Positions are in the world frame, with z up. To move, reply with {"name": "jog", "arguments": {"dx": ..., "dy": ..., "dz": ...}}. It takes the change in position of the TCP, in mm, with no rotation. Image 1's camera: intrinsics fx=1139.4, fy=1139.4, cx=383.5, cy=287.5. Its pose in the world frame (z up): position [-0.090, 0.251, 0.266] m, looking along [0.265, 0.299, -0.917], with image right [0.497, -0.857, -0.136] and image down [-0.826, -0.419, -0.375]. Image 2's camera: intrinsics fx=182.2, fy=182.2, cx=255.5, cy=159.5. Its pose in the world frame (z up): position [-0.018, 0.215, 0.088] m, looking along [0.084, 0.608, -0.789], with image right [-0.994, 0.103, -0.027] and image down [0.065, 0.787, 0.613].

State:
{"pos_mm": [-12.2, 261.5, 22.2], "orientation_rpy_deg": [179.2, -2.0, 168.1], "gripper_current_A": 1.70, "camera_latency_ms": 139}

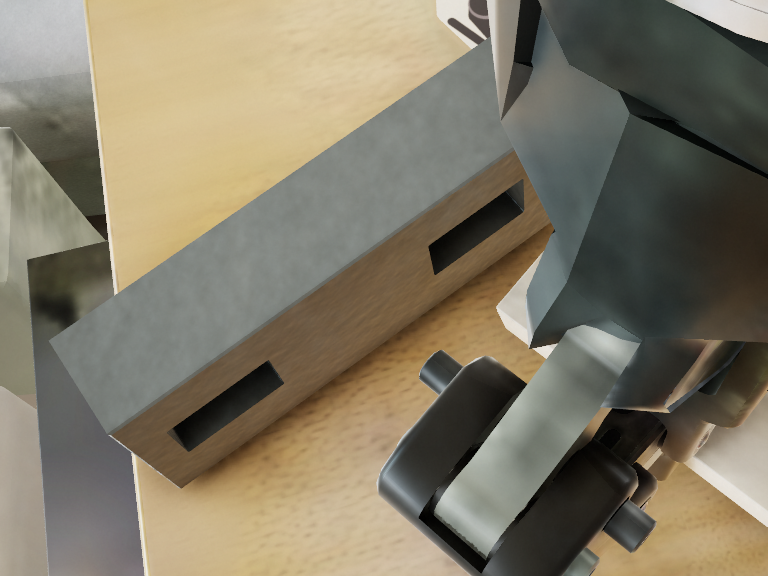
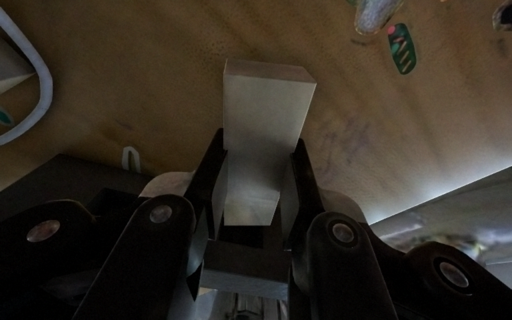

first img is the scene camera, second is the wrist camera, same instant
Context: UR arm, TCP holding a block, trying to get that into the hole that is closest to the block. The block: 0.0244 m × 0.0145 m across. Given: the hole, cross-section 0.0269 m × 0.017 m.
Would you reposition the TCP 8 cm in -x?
{"name": "jog", "arguments": {"dx": -80.0, "dy": 0.0, "dz": 0.0}}

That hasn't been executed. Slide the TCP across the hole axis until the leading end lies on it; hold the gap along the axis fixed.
{"name": "jog", "arguments": {"dx": -2.3, "dy": 1.0, "dz": 0.1}}

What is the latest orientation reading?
[179.2, -2.0, 168.1]
